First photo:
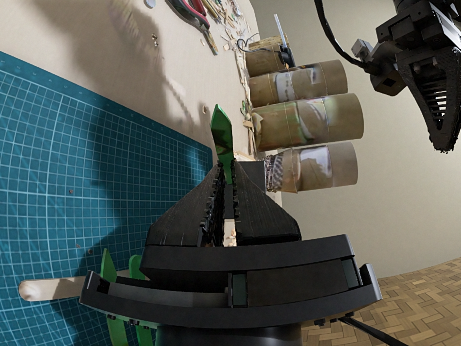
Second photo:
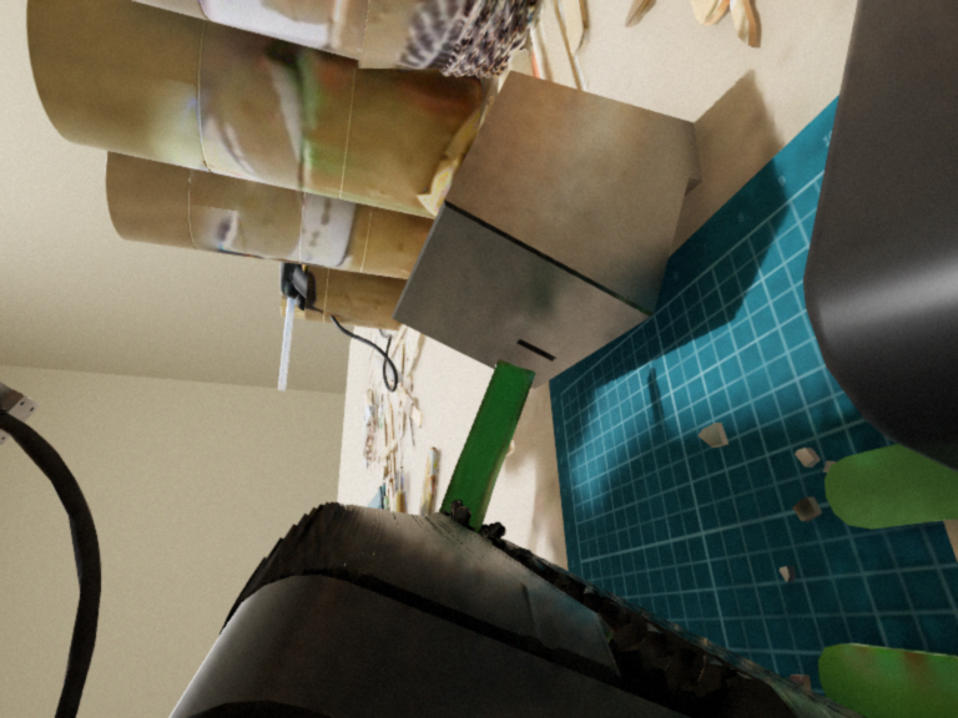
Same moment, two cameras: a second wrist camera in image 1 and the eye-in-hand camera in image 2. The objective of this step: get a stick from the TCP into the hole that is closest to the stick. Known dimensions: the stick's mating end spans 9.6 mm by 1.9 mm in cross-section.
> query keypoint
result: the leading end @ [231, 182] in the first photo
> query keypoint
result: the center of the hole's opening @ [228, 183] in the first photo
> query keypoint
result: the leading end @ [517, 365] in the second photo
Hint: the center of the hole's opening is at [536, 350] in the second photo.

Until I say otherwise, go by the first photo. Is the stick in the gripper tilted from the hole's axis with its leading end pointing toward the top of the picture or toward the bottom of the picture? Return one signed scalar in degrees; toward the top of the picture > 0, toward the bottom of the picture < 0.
-1

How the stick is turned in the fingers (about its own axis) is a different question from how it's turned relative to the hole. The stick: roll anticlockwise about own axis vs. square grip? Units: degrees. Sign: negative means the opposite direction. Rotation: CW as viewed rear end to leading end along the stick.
+9

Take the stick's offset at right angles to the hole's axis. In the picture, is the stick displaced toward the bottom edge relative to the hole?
Yes

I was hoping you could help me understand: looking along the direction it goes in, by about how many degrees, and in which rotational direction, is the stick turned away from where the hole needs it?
11° counterclockwise
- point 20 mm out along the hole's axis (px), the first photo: [226, 177]
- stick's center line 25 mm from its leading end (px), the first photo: [230, 174]
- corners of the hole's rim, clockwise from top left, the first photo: [222, 181], [233, 181], [233, 184], [222, 184]
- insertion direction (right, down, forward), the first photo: [0.05, 0.29, 0.96]
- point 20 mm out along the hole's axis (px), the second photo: [510, 423]
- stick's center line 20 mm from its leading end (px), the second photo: [488, 442]
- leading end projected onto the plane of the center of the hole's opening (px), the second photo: [525, 342]
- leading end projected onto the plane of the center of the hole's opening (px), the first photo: [232, 184]

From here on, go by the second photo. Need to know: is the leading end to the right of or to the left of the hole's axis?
left

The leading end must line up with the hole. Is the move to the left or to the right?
right
